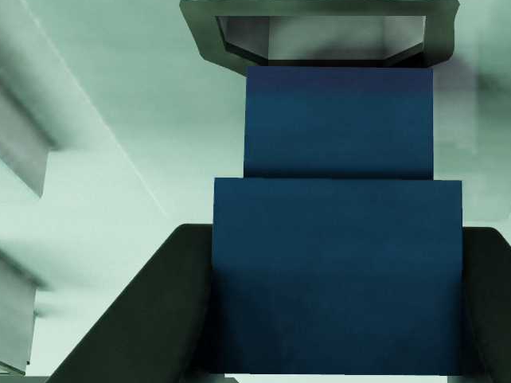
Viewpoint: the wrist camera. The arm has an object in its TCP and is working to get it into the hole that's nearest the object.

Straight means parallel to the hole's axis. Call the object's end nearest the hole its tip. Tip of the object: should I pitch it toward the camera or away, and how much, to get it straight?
Away, 9.7°

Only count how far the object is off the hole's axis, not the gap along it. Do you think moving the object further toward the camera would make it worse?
No

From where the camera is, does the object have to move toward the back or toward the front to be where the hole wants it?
front

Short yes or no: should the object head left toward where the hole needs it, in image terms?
Yes

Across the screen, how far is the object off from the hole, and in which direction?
1.8 mm to the right

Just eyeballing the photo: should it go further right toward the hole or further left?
It should go further left.
